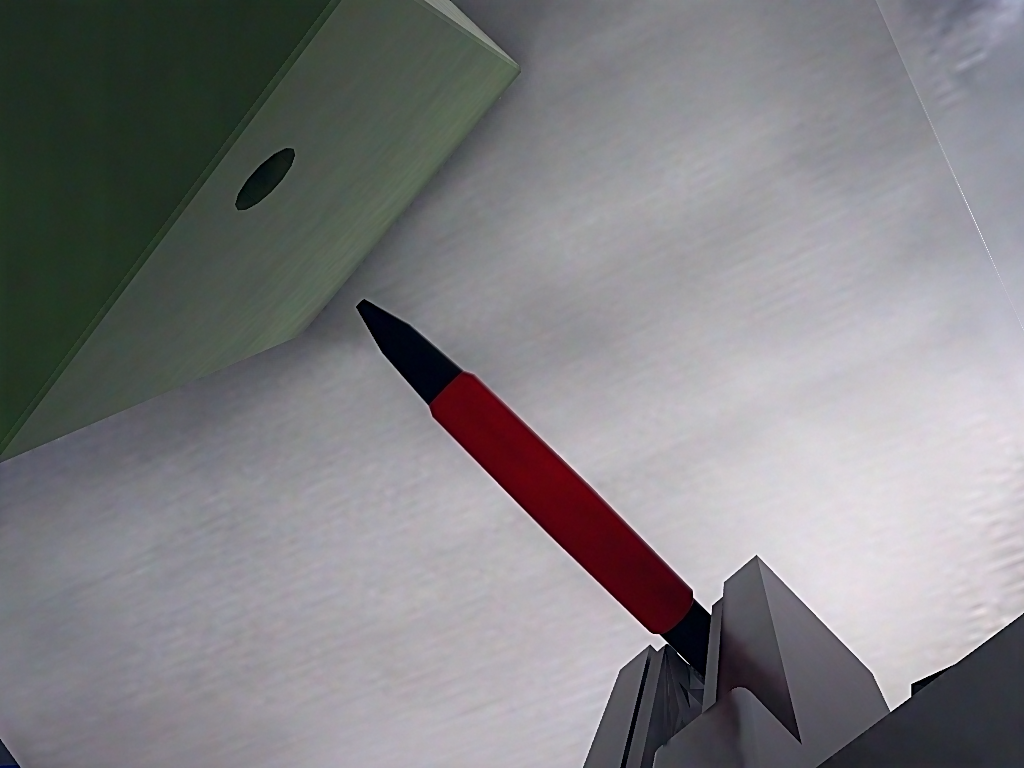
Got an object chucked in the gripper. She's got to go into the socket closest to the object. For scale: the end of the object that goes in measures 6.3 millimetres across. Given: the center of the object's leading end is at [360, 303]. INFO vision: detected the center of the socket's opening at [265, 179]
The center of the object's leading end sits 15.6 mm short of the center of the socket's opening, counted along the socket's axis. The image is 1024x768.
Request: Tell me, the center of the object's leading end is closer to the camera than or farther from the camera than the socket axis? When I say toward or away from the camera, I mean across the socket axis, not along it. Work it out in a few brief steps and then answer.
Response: Leading end at [360, 303], socket at [265, 179]
Gap along the axis ≈ 15.6 mm
Pushed straight in, it lands at [244, 195]
Its miss has a component of 4.6 px closer to the camera
Scale that way ≈ 3.25 px/mm
Offset = 4.6 / 3.25 = 1.4 mm
Answer: closer
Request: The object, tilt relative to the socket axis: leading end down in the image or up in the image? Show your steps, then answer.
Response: Leading end at [360, 303]
30 mm back along its center line: [574, 516]
If it were straight, that would be at [580, 508]
The difference has a component of 9.8 px down in the image
At about 10.05 px/mm, that's 9.8 / 10.05 = 1.0 mm
Its tail end leans asin(1.0 / 30) = 2° that way, so its leading end points up in the image
Answer: up
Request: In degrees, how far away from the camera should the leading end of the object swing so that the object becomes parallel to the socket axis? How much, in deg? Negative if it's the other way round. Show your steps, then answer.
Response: If it were straight, the object would be seen about 81° from end-on
It's seen about 80° from end-on
Its tail end leans 81 - 80 = 1° closer to the camera, so its leading end points farther from the camera
Answer: -1
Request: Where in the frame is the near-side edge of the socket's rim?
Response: [255, 169]
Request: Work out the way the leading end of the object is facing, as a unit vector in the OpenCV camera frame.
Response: [-0.71, -0.70, 0.00]
